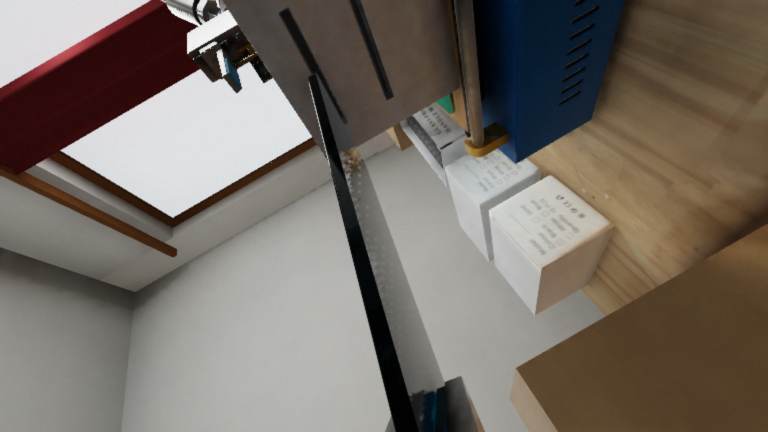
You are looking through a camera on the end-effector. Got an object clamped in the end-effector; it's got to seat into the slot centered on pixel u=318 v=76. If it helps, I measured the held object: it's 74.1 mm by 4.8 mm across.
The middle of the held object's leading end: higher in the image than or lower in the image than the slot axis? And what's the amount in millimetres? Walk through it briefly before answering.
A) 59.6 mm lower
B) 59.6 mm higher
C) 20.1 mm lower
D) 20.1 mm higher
Leading end at [340, 125], slot at [318, 76]
Gap along the axis ≈ 26.6 mm
Pushed straight in, it lands at [328, 106]
Its miss has a component of 31.8 px down in the image
Scale that way ≈ 1.58 px/mm
Offset = 31.8 / 1.58 = 20.1 mm
Answer: C
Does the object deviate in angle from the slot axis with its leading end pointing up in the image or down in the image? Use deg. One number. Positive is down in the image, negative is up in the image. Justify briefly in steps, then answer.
Leading end at [340, 125]
50 mm back along its center line: [358, 181]
If it were straight, that would be at [369, 172]
The difference has a component of 7.2 px down in the image
At about 1.59 px/mm, that's 7.2 / 1.59 = 4.5 mm
Its back end leans asin(4.5 / 50) = 5° that way, so its leading end points up in the image
Answer: -5
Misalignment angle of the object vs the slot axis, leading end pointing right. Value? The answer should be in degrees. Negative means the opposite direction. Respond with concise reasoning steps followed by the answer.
Leading end at [340, 125]
50 mm back along its center line: [358, 181]
If it were straight, that would be at [369, 172]
The difference has a component of 10.9 px left
At about 1.95 px/mm, that's 10.9 / 1.95 = 5.6 mm
Its back end leans asin(5.6 / 50) = 6° that way, so its leading end points right
Answer: 6
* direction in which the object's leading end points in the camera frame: [-0.27, -0.75, 0.61]
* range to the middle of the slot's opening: 20.9 cm
